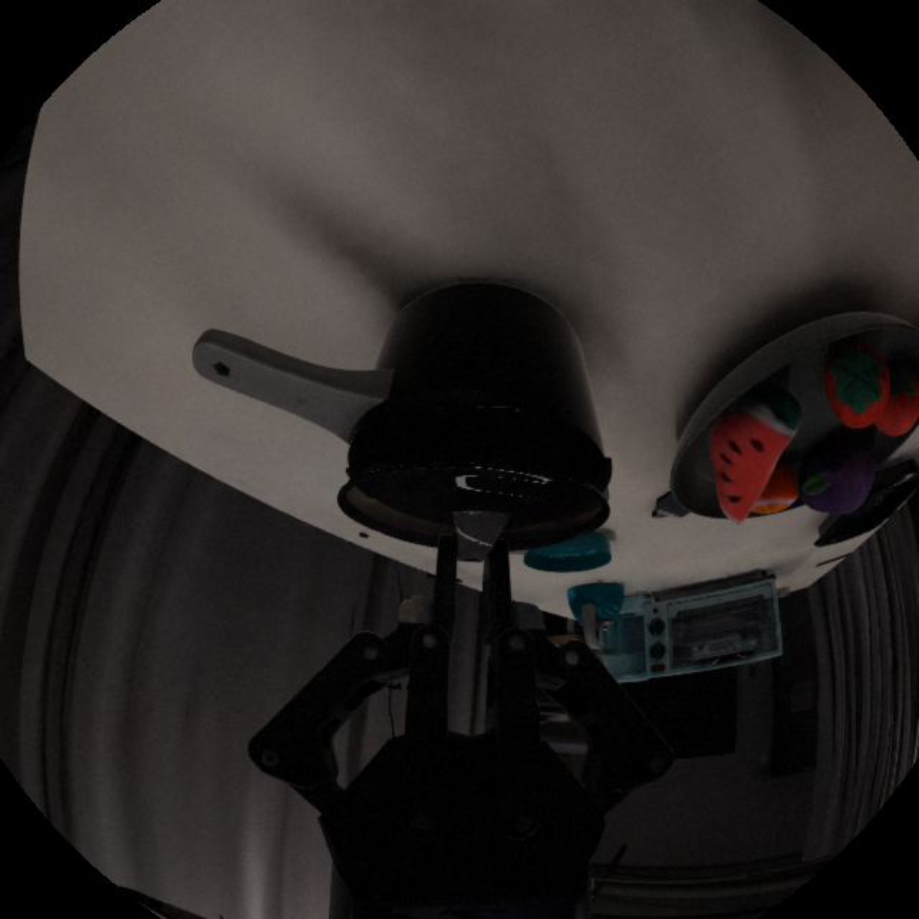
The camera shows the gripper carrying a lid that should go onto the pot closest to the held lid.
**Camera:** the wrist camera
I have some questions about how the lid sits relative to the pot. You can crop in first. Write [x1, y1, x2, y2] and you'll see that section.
[130, 250, 620, 740]
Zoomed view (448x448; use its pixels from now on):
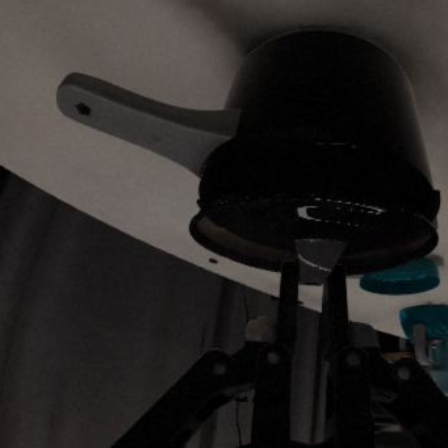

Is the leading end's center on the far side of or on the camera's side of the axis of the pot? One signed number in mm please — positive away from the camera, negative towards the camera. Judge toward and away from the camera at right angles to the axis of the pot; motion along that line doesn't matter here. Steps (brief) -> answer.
Leading end at (313, 238), pot at (316, 214)
Gap along the axis ≈ 12.8 mm
Pushed straight on, it lands at (314, 213)
Its miss has a component of 0.4 px towards the camera
Scale that way ≈ 0.95 px/mm
Offset = 0.4 / 0.95 = 0.4 mm
Answer: -0.4

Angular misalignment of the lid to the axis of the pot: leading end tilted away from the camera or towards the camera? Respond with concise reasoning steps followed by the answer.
If it were straight, the lid would be seen about 67° from end-on
It's seen about 73° from end-on
Its rear end leans 73 - 67 = 6° away from the camera, so its leading end points towards the camera
Answer: Towards
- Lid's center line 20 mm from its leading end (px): (311, 281)
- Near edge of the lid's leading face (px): (316, 187)
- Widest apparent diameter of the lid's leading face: 236 px
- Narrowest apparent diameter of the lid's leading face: 77 px
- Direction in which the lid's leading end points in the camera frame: [0.06, -0.90, 0.42]
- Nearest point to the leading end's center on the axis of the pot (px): (314, 238)
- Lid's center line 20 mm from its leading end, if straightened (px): (311, 280)
